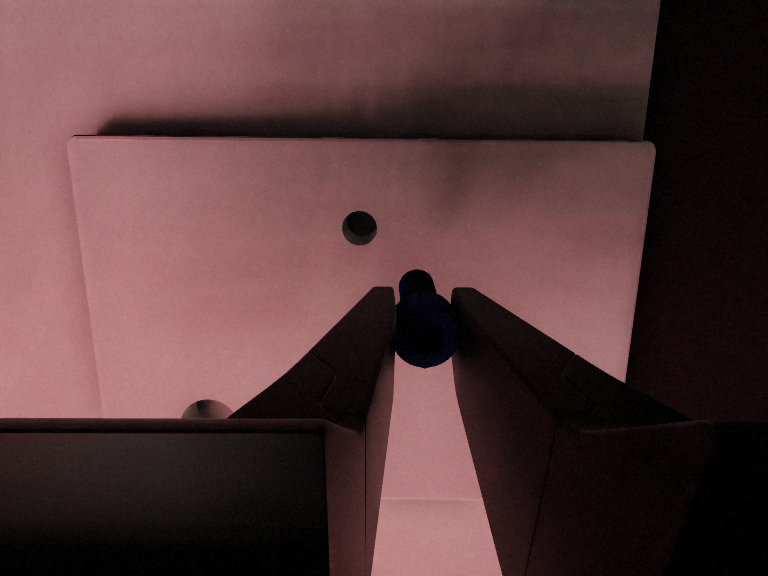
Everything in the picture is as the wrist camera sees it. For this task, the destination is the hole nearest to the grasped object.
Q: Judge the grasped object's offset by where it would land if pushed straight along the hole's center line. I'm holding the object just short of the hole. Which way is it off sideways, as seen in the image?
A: Right.
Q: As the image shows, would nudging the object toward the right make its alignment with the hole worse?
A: Yes
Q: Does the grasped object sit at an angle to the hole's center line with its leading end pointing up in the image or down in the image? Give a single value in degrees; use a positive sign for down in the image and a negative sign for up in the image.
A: -5
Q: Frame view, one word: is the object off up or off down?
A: down
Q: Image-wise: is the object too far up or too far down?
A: Too far down
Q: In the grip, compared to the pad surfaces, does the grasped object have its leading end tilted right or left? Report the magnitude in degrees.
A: 0°
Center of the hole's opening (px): [359, 228]
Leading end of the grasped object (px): [416, 285]
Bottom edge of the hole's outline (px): [359, 245]
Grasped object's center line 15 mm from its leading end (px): [420, 309]
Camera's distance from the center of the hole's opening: 14.7 cm
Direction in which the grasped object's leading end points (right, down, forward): [-0.01, -0.34, 0.94]
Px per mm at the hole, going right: 3.8
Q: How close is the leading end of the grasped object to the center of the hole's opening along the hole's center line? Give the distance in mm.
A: Can't tell exactly from nearly end-on: roughly 9 to 25 mm. A side view would help.
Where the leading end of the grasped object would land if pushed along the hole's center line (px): [412, 265]
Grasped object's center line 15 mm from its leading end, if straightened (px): [419, 304]
